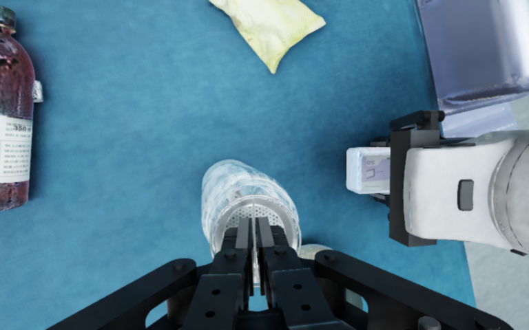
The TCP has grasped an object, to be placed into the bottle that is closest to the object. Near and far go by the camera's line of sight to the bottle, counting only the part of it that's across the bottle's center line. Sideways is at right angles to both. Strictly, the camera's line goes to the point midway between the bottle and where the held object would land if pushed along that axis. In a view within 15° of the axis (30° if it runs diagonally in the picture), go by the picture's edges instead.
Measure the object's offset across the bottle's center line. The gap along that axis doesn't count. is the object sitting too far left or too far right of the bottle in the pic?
too far left

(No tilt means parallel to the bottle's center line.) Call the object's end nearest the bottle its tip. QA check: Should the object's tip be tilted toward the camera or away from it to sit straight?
The tip should be tilted 9.8° toward the camera.

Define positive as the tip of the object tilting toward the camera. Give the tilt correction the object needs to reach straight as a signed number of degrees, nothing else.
9.8
